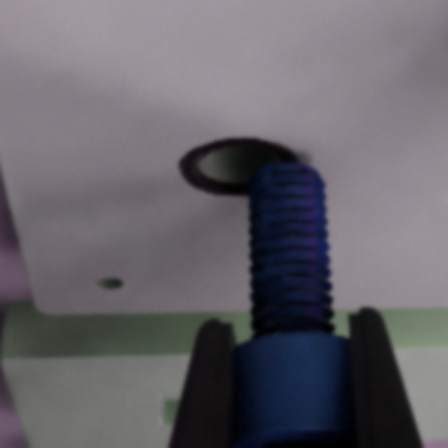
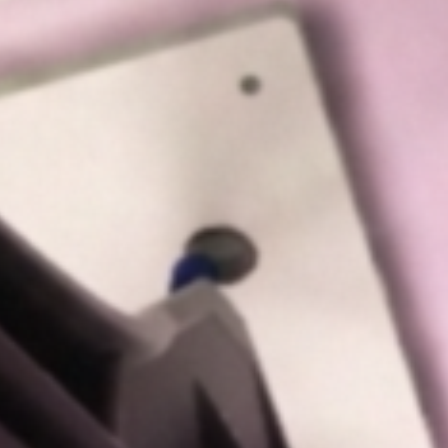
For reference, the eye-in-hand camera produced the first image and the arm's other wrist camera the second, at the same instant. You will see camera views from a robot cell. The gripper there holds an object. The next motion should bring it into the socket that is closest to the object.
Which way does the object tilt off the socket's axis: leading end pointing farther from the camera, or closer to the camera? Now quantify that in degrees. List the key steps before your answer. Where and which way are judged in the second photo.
If it were straight, the object would be seen about 35° from end-on
It's seen about 32° from end-on
Its tail end leans 35 - 32 = 3° closer to the camera, so its leading end points farther from the camera
=> 3° farther
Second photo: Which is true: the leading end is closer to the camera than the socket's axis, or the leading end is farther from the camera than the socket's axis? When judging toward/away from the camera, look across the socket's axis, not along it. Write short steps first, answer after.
The second photo: leading end at (195, 273), socket at (220, 256)
The first photo: leading end at (286, 179), socket at (240, 168)
Let g be the gap along the axis, d the offset away from the second photo's camera, and s the offset to the right in the second photo
s ≈ -4.0 mm
In the second photo it looks 3.2 mm out along the axis: 0.56 g + 0.83 d + 0.02 s = 3.2
In the first photo it looks 1.3 mm out along the axis: 0.88 g - 0.42 d - 0.22 s = 1.3
Solving: g = 1.8 mm, d = 2.7 mm
=> Farther
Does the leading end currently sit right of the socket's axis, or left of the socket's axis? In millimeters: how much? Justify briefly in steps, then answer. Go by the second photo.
Leading end at (195, 273), socket at (220, 256)
Gap along the axis ≈ 1.8 mm
Pushed straight in, it lands at (196, 267)
Its miss has a component of 23.0 px left
Scale that way ≈ 5.77 px/mm
Offset = 23.0 / 5.77 = 4.0 mm
=> 4.0 mm left
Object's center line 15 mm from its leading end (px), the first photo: (293, 329)
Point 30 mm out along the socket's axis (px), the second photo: (210, 371)
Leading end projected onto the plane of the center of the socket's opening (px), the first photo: (285, 164)
